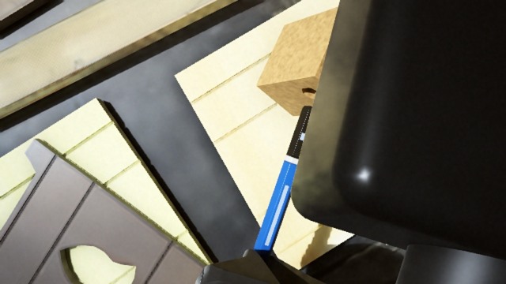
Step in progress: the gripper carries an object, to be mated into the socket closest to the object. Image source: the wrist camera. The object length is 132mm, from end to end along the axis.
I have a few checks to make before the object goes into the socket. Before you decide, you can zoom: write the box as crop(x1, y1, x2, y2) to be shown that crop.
crop(260, 70, 370, 180)
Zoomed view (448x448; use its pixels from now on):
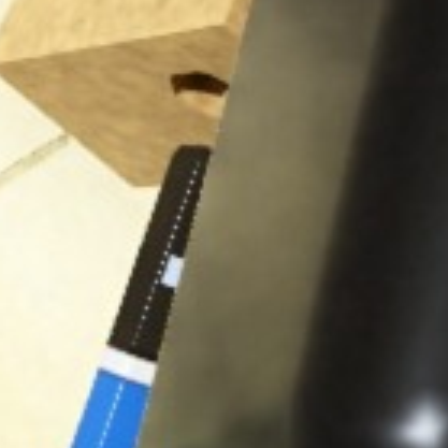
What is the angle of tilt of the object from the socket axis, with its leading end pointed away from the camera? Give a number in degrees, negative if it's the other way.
-20
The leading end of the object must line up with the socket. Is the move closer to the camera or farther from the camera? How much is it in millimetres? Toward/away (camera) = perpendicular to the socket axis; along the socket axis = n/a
Farther, 6.4 mm
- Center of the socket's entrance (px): x=206, y=94
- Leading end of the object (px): x=213, y=149
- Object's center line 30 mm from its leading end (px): x=120, y=419
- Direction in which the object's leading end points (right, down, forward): [0.32, -0.95, -0.05]
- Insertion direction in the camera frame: [0.39, -0.87, 0.29]
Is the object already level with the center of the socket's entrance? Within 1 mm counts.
No
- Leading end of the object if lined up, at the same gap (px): x=178, y=162
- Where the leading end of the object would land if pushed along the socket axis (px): x=243, y=78
